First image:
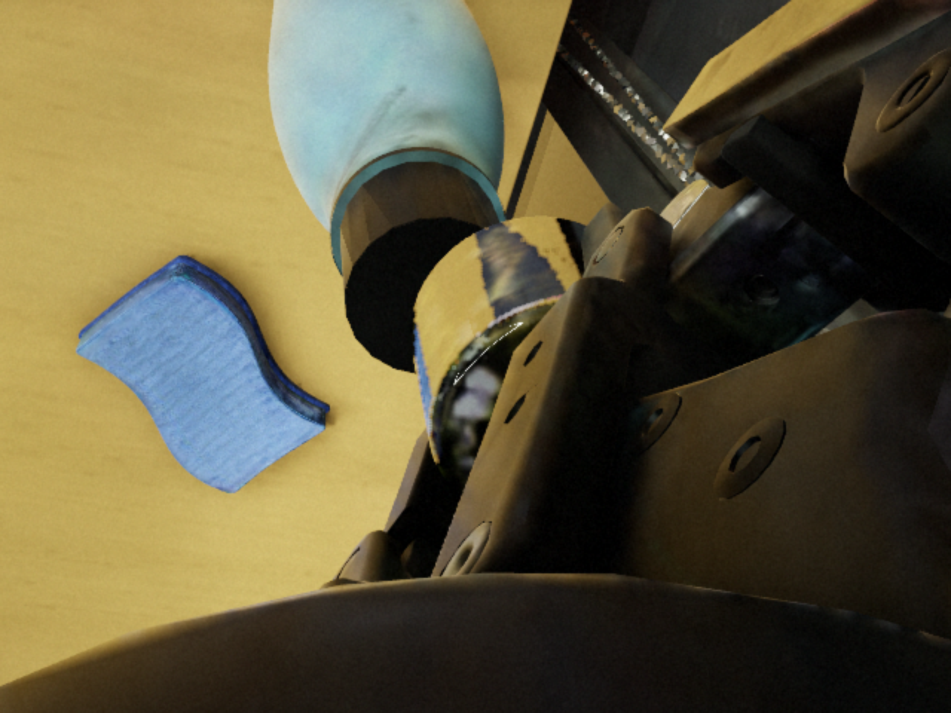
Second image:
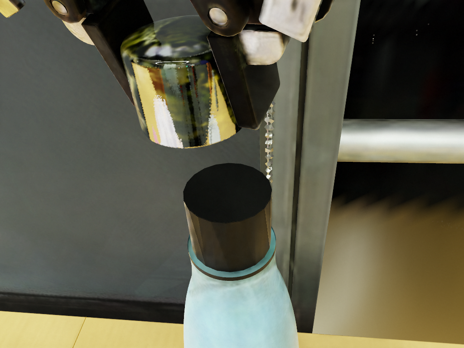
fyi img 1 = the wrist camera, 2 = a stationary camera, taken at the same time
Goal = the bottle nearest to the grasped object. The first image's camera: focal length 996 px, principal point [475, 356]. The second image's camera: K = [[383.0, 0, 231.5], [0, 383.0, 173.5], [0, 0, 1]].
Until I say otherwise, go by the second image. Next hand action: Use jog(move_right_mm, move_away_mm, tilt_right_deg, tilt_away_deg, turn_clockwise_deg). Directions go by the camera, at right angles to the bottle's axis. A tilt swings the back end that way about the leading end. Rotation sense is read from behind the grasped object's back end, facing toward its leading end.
jog(8.4, -12.2, 1, 0, 0)
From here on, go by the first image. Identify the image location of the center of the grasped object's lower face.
[528, 326]
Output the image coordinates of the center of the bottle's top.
[434, 299]
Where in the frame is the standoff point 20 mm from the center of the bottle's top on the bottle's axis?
[448, 354]
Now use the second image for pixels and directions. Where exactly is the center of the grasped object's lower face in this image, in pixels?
[195, 117]
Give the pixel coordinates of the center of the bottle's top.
[227, 190]
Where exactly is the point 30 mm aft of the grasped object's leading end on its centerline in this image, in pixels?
[182, 33]
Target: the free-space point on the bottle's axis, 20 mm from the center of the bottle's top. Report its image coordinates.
[223, 147]
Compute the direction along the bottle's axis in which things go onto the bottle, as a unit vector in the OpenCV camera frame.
[0.06, 0.77, 0.64]
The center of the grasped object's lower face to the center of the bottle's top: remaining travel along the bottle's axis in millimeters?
26 mm
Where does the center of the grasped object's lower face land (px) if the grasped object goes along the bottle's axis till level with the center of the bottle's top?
[203, 172]
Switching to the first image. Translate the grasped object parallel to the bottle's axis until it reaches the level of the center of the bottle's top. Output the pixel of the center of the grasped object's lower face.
[501, 258]
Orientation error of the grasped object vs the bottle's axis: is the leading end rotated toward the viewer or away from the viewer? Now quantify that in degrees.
away, 0.8°
